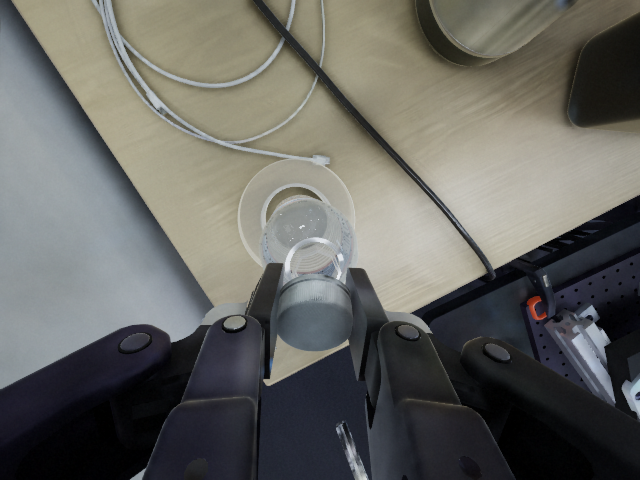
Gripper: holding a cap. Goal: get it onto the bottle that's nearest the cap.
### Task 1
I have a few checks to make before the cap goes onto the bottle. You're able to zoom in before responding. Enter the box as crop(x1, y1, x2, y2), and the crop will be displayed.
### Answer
crop(250, 230, 400, 380)
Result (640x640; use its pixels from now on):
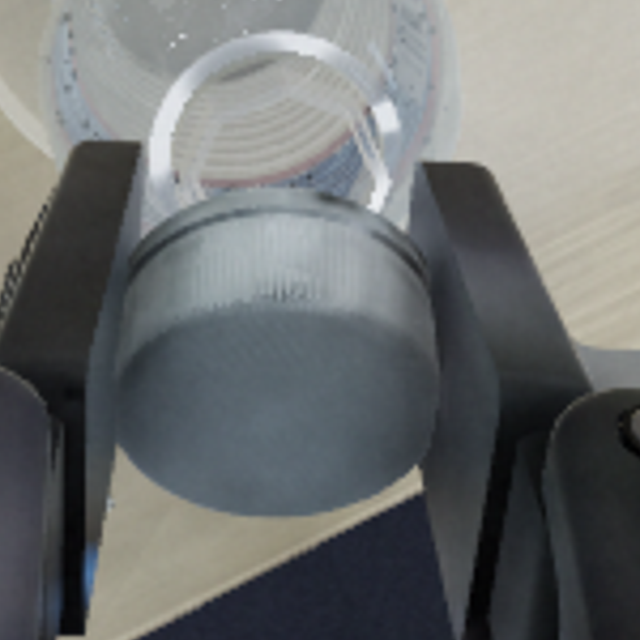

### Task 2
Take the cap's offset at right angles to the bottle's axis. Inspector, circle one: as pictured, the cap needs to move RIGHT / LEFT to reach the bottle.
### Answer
Right

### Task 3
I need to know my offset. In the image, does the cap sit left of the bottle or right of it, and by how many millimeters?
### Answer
Left of it, 4.2 mm

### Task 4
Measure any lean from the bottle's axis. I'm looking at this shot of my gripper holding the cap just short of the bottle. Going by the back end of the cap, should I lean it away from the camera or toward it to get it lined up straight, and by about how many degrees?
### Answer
Toward the camera, 19°

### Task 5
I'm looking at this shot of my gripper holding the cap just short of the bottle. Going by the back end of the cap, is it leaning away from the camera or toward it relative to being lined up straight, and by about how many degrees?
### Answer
Away from the camera, 19°

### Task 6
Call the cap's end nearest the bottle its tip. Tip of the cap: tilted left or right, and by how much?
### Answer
Right by 10°

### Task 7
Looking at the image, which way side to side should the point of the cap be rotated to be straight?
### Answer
Left

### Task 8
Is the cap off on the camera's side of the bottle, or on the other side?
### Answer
the other side

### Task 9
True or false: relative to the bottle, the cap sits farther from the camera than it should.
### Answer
True
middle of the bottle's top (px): [286, 186]
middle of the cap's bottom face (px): [276, 308]
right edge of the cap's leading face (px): [435, 284]
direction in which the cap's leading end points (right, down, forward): [-0.02, -0.53, 0.85]
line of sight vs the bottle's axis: 20°
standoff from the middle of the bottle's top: 23.9 mm
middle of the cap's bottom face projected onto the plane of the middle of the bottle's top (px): [254, 214]
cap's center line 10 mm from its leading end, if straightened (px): [289, 363]
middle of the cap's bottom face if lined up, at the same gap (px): [316, 274]
